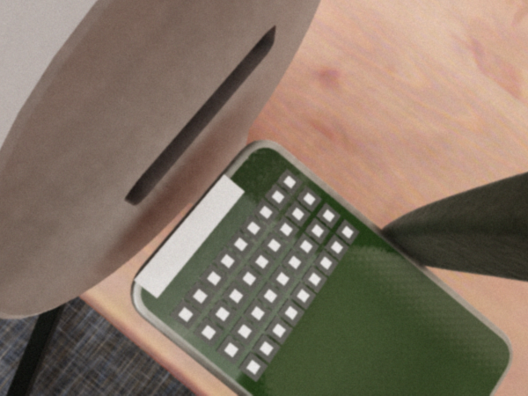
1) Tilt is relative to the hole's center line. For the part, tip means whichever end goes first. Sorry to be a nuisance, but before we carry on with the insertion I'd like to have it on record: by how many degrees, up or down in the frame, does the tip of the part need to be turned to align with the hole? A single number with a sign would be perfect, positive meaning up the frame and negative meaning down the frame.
-3°
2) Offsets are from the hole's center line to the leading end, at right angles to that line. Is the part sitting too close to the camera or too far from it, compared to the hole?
Too far
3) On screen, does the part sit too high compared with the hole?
No
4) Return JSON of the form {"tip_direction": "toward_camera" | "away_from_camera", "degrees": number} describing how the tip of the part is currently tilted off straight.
{"tip_direction": "toward_camera", "degrees": 13}
